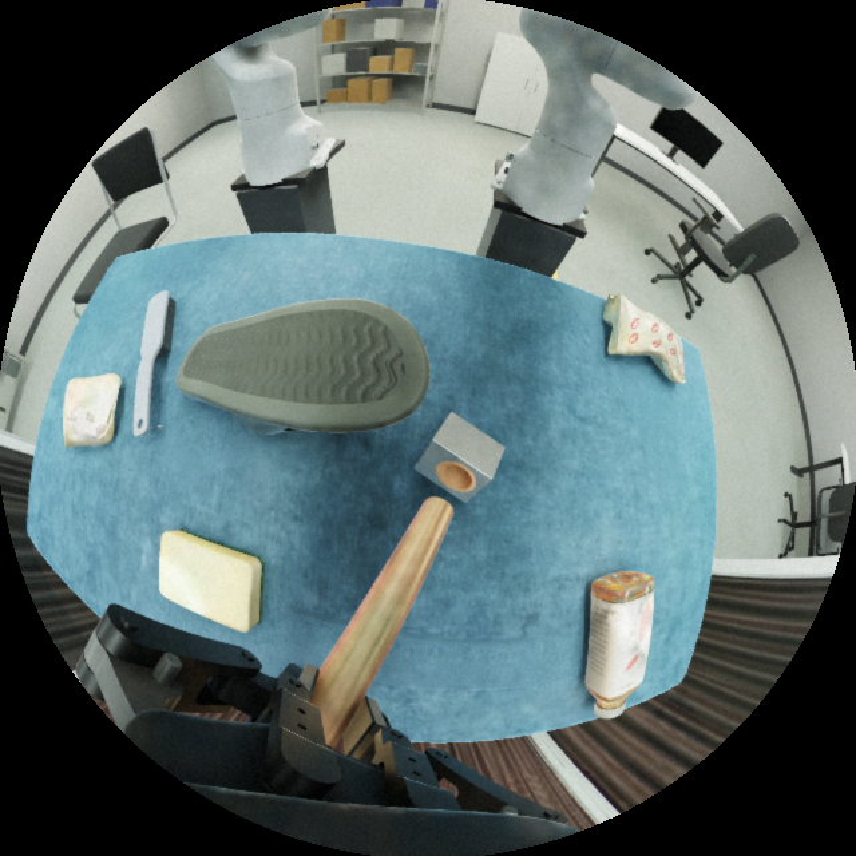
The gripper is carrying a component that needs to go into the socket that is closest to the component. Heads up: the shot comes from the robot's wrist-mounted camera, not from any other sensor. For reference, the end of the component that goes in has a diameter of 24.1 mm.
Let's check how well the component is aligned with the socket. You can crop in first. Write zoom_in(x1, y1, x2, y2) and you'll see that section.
zoom_in(340, 420, 540, 620)
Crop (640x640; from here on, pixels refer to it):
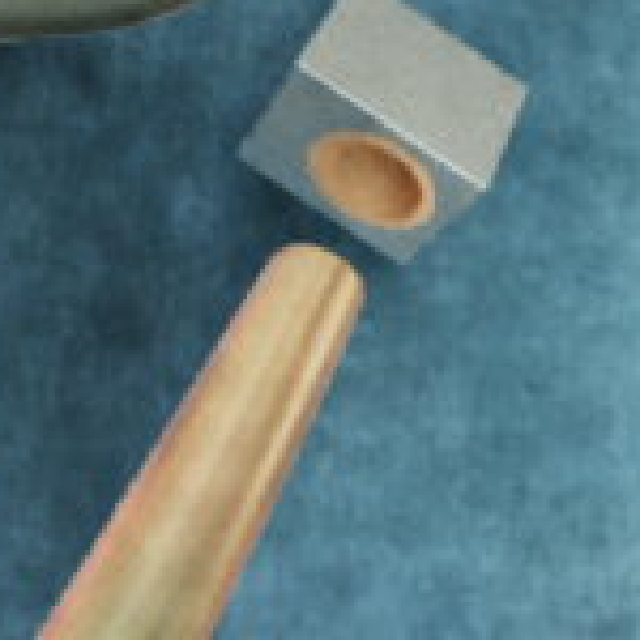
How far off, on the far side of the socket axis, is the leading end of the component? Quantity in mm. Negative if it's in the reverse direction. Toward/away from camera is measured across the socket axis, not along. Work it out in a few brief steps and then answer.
Leading end at (315, 282), socket at (370, 182)
Gap along the axis ≈ 29.1 mm
Pushed straight in, it lands at (365, 192)
Its miss has a component of 11.3 px further from the camera
Scale that way ≈ 2.47 px/mm
Offset = 11.3 / 2.47 = 4.6 mm
Answer: 4.6
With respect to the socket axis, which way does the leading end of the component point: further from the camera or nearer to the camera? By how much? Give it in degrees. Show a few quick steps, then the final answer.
If it were straight, the component would be seen about 60° from end-on
It's seen about 48° from end-on
Its back end leans 60 - 48 = 12° nearer to the camera, so its leading end points further from the camera
Answer: further, 12 degrees
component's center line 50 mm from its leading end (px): (228, 450)
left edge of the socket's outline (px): (321, 156)
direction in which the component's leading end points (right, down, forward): [0.36, -0.46, 0.81]
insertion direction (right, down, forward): [0.44, -0.60, 0.67]
